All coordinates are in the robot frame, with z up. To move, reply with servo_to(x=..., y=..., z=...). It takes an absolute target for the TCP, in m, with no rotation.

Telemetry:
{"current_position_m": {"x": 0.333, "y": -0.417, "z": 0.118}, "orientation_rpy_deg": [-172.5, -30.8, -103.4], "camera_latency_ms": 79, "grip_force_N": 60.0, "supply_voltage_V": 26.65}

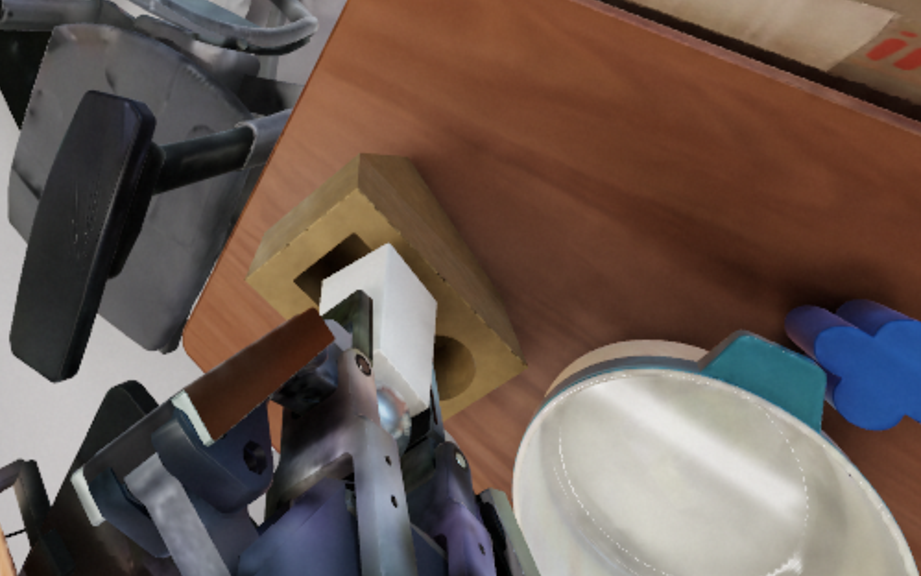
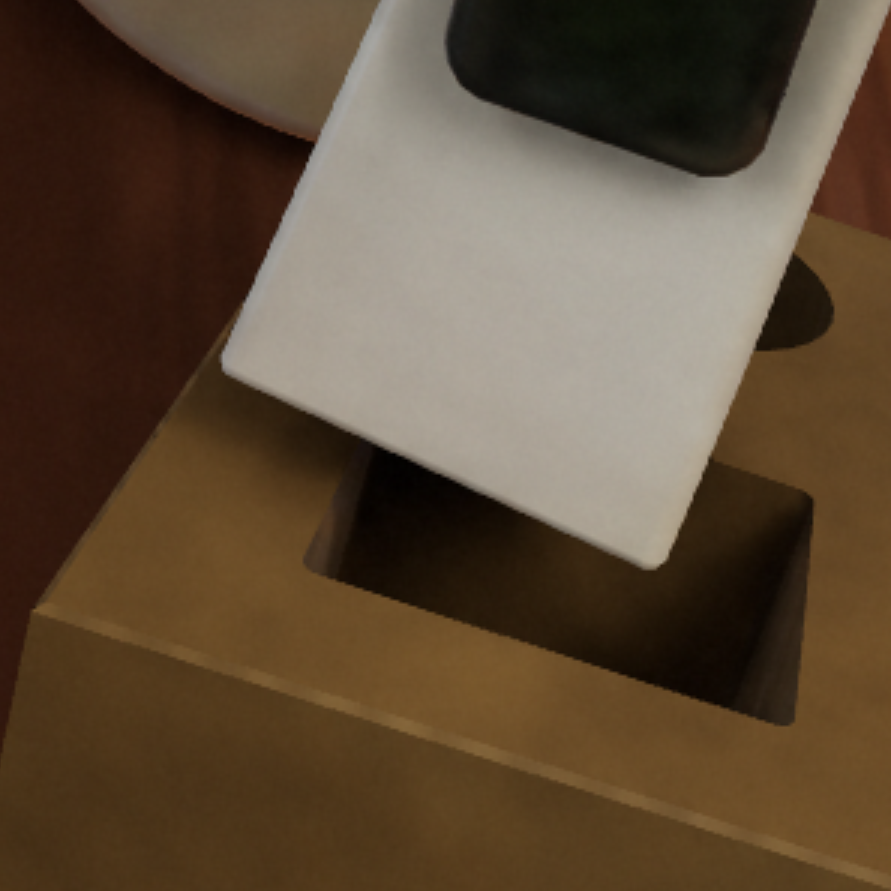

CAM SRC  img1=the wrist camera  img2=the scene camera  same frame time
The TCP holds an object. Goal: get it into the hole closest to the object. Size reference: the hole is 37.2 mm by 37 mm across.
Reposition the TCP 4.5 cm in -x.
servo_to(x=0.288, y=-0.417, z=0.118)
